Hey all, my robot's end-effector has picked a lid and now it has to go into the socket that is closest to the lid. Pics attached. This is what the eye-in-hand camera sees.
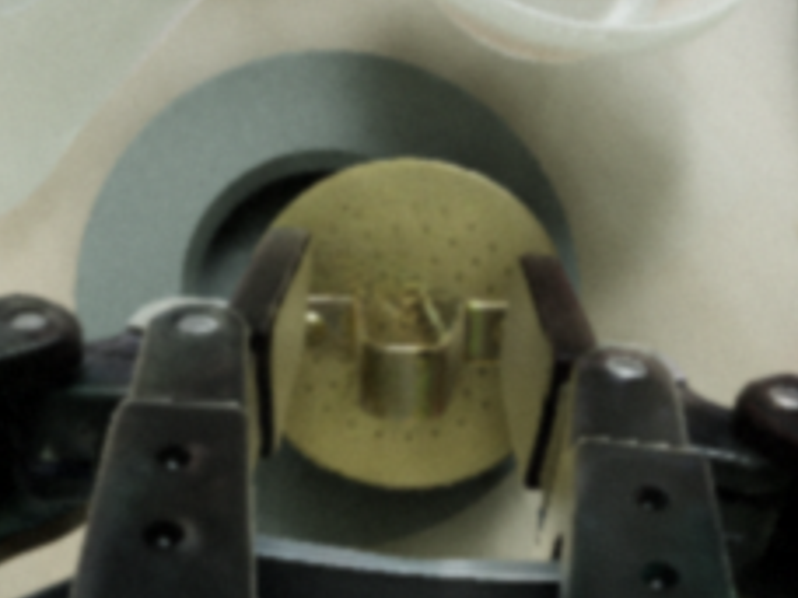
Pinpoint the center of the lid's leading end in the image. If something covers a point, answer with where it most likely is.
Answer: [407, 328]
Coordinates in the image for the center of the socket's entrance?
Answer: [323, 289]
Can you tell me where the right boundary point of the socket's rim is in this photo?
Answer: [470, 291]
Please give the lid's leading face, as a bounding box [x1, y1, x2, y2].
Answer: [241, 159, 570, 484]
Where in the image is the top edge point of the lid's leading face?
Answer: [408, 159]
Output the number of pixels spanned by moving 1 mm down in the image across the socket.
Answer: 4.8
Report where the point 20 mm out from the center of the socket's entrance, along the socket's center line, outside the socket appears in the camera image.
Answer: [317, 276]
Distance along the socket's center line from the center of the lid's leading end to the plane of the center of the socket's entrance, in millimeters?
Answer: Unclear when looking along the axis: roughly 15 to 32 mm. A look from the side would help.
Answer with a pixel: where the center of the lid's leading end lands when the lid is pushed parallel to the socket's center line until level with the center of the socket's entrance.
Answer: [401, 336]
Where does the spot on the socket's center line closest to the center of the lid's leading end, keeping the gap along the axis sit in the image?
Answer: [316, 274]
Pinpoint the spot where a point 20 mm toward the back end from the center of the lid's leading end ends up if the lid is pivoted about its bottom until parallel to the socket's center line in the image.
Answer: [414, 319]
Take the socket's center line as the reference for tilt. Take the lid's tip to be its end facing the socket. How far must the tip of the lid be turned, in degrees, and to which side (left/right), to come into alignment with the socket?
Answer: 2 degrees, left
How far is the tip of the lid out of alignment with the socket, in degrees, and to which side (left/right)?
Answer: 2 degrees, right
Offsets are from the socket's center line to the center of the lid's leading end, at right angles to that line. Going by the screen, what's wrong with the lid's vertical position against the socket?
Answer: It's low
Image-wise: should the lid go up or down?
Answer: Up
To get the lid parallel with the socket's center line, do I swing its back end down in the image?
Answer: No
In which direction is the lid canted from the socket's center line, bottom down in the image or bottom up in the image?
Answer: Up
